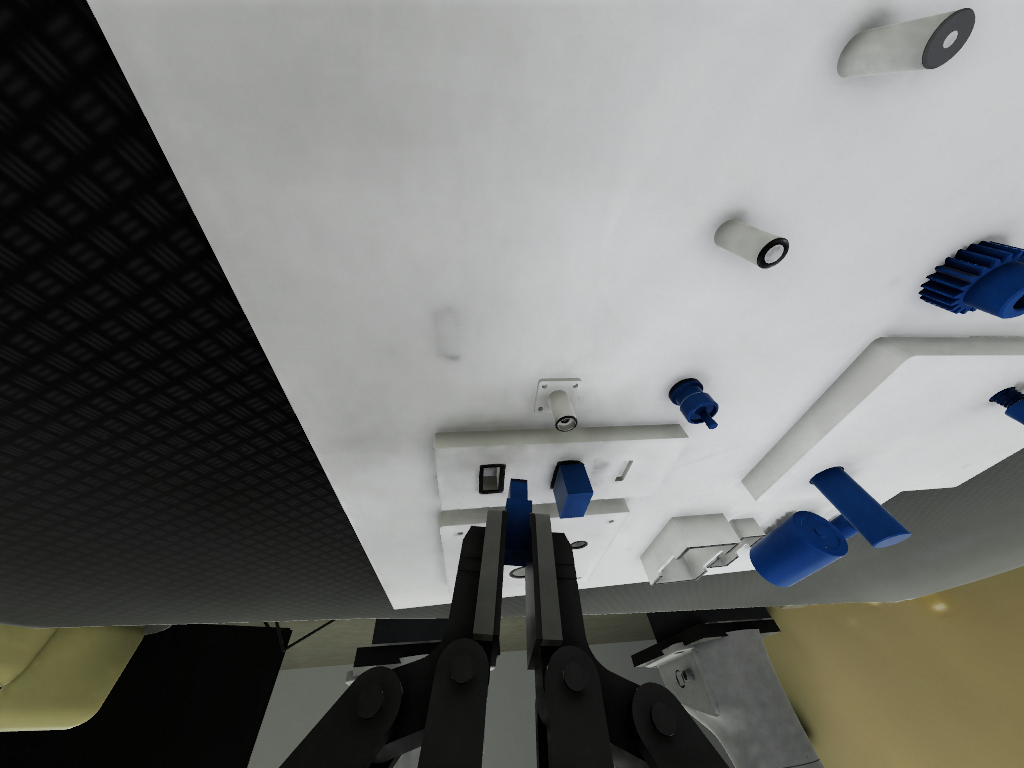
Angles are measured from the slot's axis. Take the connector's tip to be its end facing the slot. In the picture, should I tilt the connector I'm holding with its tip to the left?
Yes

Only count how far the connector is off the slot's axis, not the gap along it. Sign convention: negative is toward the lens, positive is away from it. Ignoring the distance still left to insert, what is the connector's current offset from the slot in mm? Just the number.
-13.5

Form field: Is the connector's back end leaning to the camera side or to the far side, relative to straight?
The back end leans 7° to the camera side.

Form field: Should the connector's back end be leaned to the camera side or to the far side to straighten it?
The back end should be leaned 7° to the far side.

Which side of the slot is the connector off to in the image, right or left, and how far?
Right, 10.2 mm

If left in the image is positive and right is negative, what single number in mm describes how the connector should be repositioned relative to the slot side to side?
+10.2 mm

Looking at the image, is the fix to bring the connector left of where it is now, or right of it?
The fix is to bring it left.
